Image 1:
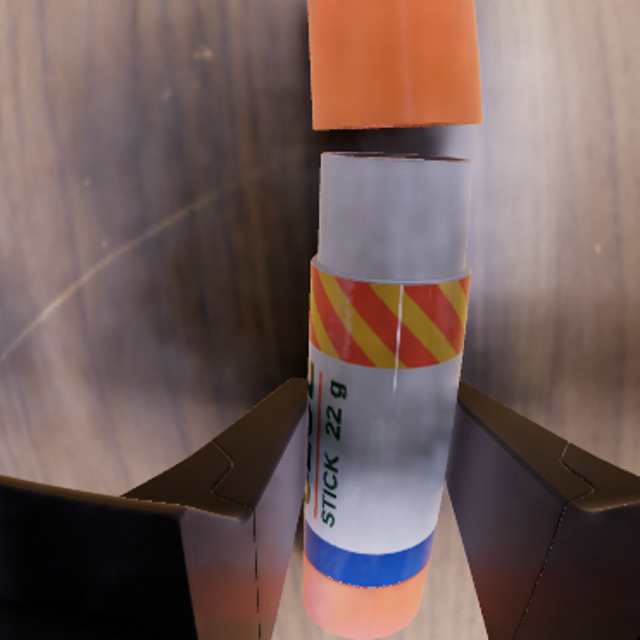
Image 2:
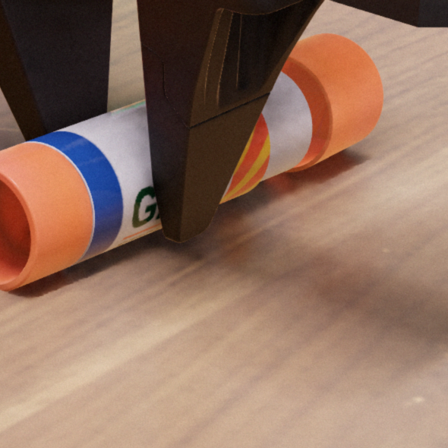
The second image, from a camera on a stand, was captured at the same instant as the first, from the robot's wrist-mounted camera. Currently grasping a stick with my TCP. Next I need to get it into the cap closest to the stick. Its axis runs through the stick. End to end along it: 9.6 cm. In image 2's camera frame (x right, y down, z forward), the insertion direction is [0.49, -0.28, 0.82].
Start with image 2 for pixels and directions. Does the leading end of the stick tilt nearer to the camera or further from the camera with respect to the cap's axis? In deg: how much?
Nearer, 4°

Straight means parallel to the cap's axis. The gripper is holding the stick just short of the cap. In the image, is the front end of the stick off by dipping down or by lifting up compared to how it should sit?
down
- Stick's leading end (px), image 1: [396, 155]
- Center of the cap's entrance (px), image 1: [398, 126]
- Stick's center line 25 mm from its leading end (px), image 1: [388, 304]
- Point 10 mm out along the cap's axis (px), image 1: [400, 187]
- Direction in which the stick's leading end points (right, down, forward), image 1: [0.03, -0.98, -0.19]
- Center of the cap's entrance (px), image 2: [280, 113]
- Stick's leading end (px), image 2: [267, 119]
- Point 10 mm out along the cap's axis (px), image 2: [257, 124]
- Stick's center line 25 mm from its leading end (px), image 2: [200, 145]
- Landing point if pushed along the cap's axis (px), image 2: [278, 114]
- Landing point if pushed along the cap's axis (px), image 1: [395, 126]
